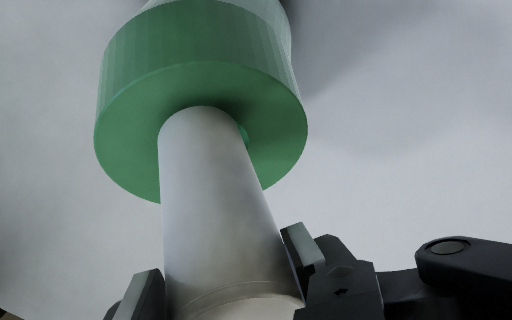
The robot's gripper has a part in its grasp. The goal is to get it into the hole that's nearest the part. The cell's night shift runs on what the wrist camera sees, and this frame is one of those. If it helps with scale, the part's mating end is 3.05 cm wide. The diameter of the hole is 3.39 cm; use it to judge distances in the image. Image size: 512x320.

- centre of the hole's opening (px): (204, 146)
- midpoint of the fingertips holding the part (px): (230, 273)
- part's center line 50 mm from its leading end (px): (222, 248)
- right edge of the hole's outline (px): (249, 142)
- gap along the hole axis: 6 mm
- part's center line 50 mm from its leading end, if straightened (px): (210, 265)
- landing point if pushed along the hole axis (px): (197, 126)
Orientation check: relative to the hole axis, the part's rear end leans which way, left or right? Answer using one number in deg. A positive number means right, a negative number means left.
4.4
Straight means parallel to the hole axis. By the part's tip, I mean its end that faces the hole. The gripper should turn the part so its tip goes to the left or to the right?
So the tip goes to the right.
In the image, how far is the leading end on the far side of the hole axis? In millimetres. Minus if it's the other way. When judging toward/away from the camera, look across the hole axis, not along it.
-11
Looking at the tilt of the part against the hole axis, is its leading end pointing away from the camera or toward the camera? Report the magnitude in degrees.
away, 8.3°
